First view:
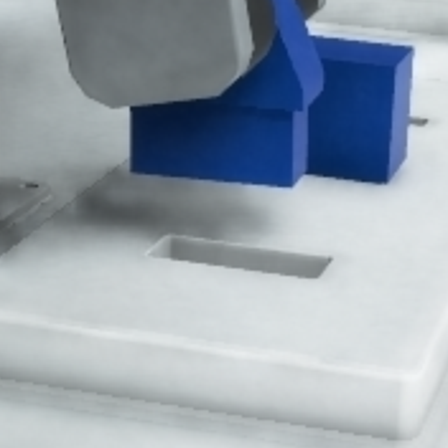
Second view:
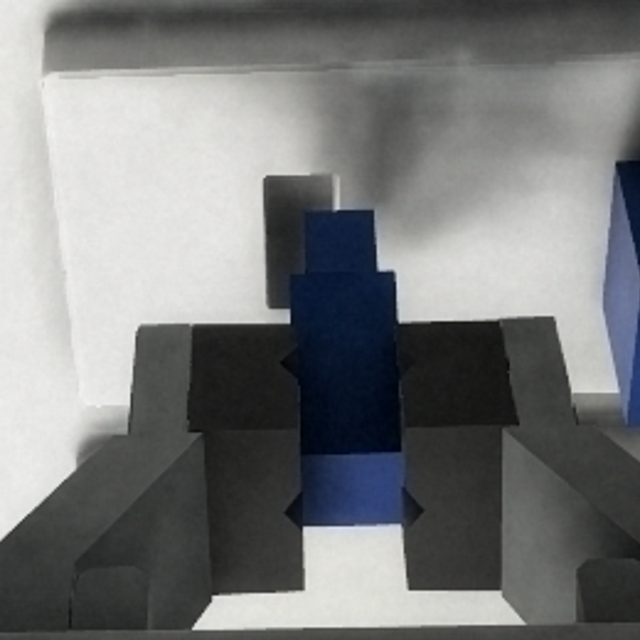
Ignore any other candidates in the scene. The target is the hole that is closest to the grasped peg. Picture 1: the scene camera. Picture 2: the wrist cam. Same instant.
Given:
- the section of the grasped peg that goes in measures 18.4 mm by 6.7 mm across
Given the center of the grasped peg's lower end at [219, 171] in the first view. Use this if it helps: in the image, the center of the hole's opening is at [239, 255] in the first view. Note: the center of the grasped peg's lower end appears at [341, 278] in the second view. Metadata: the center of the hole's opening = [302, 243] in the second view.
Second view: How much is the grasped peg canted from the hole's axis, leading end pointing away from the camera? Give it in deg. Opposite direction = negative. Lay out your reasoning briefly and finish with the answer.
Leading end at [341, 278]
20 mm back along its center line: [349, 443]
If it were straight, that would be at [353, 447]
The difference has a component of 4.1 px nearer to the camera
At about 7.1 px/mm, that's 4.1 / 7.1 = 0.6 mm
Its back end leans asin(0.6 / 20) = 2° that way, so its leading end points further from the camera
Answer: 2

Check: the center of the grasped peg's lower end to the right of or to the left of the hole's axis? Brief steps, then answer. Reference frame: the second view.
Leading end at [341, 278], hole at [302, 243]
Gap along the axis ≈ 8.3 mm
Pushed straight in, it lands at [336, 216]
Its miss has a component of 36.3 px to the right
Scale that way ≈ 9.85 px/mm
Offset = 36.3 / 9.85 = 3.7 mm
Answer: right

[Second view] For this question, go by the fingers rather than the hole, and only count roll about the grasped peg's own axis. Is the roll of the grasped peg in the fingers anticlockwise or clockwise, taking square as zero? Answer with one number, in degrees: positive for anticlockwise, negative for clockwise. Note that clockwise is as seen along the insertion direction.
1

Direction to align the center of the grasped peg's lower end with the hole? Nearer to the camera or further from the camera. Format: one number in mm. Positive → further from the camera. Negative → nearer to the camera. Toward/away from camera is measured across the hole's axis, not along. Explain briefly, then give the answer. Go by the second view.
The second view: leading end at [341, 278], hole at [302, 243]
The first view: leading end at [219, 171], hole at [239, 255]
Let g be the gap along the axis, d the offset away from the second view's camera, and s the offset to the right in the second view
s ≈ 3.7 mm
In the second view it looks 3.5 mm out along the axis: 0.73 g + 0.68 d - 0.01 s = 3.5
In the first view it looks -2.7 mm across the axis (right is positive): 0.97 d + 0.25 s = -2.7
Solving: g = 8.3 mm, d = -3.7 mm
Answer: 3.7
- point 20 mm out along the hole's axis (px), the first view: [247, 81]
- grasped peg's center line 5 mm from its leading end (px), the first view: [219, 129]
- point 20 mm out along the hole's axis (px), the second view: [310, 402]
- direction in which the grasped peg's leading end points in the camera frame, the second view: [0.02, -0.56, 0.82]
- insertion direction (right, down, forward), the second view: [0.01, -0.59, 0.81]
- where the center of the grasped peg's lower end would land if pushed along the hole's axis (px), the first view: [216, 240]

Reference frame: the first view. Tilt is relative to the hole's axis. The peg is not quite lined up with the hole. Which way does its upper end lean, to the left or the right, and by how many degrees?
To the left, 2°

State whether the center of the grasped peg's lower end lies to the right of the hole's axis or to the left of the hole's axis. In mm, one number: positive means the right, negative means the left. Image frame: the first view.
-2.7

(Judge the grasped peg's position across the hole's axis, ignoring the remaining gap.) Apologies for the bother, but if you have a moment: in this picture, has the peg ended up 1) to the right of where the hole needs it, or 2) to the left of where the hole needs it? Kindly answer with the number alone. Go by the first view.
2
